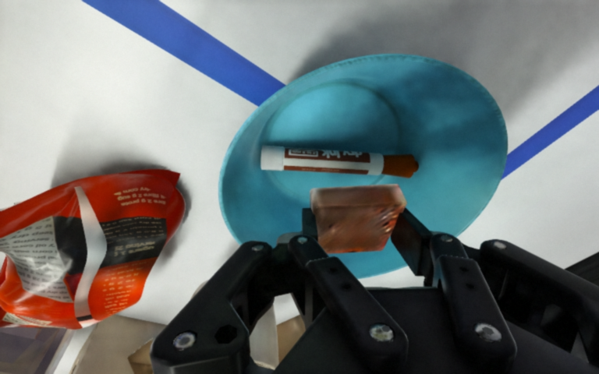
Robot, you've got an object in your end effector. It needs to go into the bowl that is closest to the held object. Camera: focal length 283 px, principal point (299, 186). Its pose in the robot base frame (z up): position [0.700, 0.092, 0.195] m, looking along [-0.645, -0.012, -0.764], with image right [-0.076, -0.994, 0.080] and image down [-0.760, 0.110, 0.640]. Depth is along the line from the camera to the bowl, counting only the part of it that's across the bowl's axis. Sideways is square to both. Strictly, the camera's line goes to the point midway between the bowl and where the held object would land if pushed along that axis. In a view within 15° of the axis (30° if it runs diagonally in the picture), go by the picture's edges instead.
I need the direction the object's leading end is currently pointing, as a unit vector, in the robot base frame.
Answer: [0.03, -0.03, -1.00]
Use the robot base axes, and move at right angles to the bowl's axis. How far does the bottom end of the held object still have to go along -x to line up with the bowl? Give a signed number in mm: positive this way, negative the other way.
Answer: +0.1
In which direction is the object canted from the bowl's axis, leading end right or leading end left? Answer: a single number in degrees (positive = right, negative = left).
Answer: +2
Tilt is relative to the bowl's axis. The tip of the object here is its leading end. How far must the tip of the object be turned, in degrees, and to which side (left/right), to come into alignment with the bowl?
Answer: 2 degrees, left
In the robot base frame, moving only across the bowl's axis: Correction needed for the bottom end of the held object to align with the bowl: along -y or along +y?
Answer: -y
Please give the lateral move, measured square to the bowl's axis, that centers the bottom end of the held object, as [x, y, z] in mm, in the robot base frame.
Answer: [-0.1, -8.0, 0.0]
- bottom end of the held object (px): (350, 211)
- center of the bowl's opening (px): (360, 202)
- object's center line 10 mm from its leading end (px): (353, 224)
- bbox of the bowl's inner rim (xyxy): [222, 61, 502, 278]
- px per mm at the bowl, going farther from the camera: 1.1
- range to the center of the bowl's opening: 18.4 cm
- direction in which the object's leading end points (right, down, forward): [-0.05, -0.67, 0.74]
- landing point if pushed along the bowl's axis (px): (348, 204)
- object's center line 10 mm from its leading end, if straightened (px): (354, 223)
